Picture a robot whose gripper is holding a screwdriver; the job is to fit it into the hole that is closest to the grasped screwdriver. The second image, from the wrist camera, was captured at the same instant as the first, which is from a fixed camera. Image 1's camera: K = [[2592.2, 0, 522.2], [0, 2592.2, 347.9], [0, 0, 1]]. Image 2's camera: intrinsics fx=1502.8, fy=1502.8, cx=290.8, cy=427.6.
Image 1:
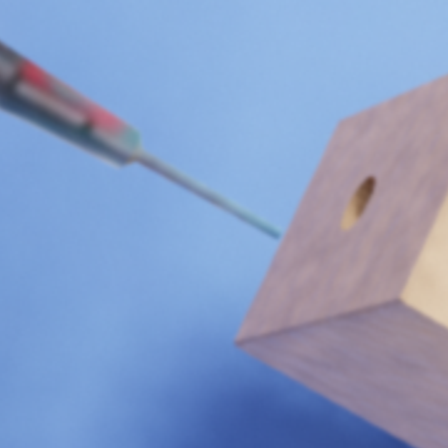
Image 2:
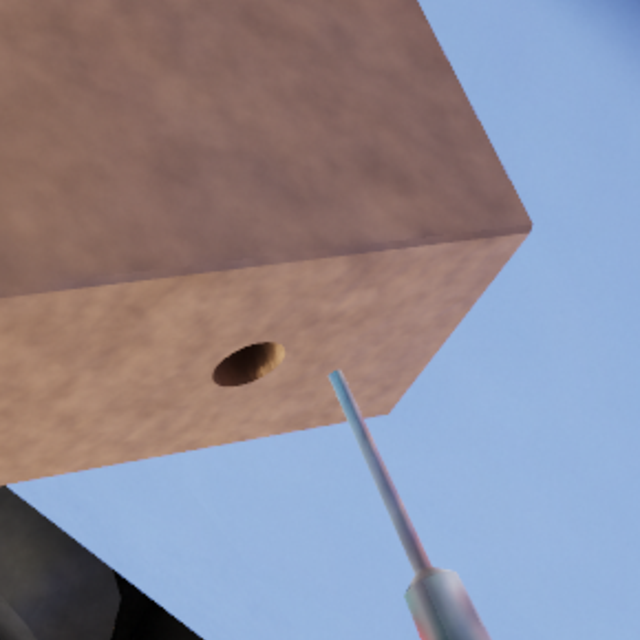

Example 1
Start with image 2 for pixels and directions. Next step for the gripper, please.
Move the screwdriver 6.3 mm left and 4.1 mm away from the camera. Then push it straight in.
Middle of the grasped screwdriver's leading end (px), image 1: (279, 234)
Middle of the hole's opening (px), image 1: (358, 203)
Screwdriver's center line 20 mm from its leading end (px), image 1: (123, 146)
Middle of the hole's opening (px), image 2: (248, 365)
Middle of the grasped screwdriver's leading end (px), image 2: (334, 373)
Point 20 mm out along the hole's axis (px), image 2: (334, 574)
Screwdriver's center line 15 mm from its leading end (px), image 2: (408, 535)
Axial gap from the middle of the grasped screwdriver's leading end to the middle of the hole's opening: 5.6 mm
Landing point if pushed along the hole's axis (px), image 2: (309, 316)
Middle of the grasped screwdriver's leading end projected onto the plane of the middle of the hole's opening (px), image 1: (322, 259)
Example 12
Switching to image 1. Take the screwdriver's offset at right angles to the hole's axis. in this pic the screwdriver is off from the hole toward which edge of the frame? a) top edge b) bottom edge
b
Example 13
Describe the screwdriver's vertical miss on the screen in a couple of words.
Too far down
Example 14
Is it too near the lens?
No
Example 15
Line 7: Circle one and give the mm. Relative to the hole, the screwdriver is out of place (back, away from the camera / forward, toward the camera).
Back, away from the camera, 1.1 mm
